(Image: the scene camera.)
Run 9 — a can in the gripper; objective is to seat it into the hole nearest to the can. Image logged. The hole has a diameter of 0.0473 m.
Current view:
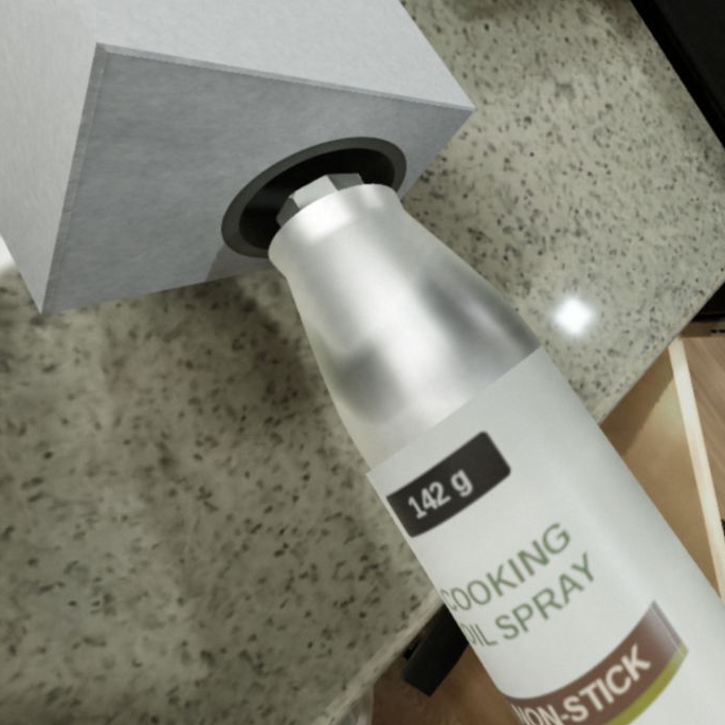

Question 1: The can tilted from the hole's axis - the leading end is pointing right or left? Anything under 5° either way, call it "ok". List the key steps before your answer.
Leading end at (323, 202)
50 mm back along its center line: (421, 350)
If it were straight, that would be at (417, 352)
The difference has a component of 4.2 px right
At about 3.93 px/mm, that's 4.2 / 3.93 = 1.1 mm
Its rear end leans asin(1.1 / 50) = 1° that way, so its leading end points left
=> ok
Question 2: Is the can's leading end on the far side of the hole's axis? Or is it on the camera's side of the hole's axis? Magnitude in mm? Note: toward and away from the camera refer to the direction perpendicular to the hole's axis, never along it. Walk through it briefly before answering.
Leading end at (323, 202), hole at (323, 203)
Gap along the axis ≈ 3.2 mm
Pushed straight in, it lands at (317, 193)
Its miss has a component of 11.4 px towards the camera
Scale that way ≈ 1.73 px/mm
Offset = 11.4 / 1.73 = 6.6 mm
=> 6.6 mm to the camera's side
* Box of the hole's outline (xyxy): [239, 148, 394, 250]
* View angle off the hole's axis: 63°
